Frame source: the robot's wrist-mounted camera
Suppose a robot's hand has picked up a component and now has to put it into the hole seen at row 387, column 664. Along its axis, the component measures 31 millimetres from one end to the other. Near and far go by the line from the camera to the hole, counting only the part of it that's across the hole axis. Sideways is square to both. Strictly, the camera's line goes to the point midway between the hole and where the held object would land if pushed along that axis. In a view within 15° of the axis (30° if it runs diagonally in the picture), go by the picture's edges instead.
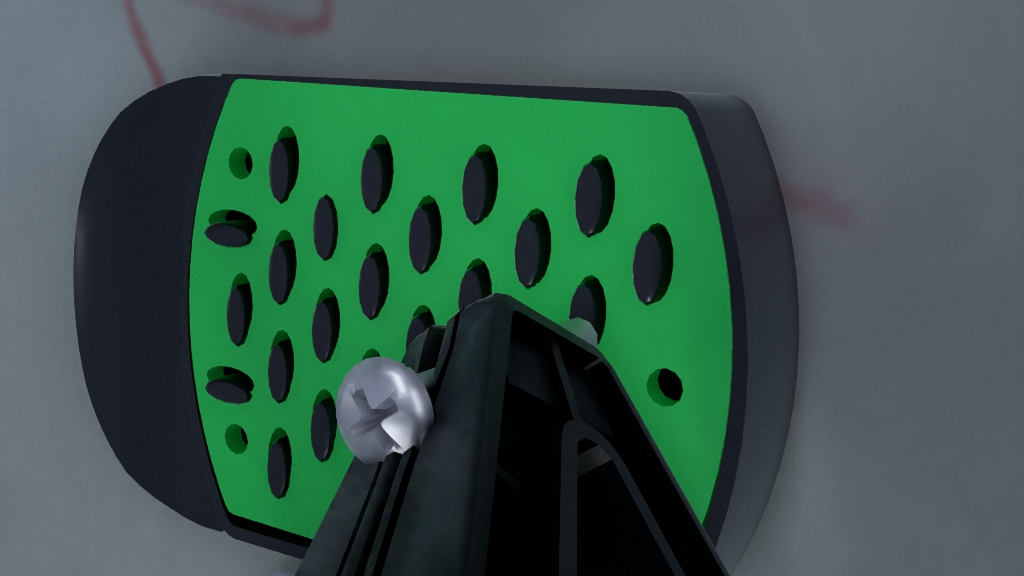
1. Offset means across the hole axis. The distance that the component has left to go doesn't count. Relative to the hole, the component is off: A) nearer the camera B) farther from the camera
A
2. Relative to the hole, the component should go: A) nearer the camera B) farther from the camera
B
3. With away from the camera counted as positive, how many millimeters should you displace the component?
6.6 mm
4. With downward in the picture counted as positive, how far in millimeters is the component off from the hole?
-7.7 mm
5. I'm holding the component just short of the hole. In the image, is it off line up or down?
up
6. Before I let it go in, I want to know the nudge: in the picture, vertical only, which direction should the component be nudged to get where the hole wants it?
Down
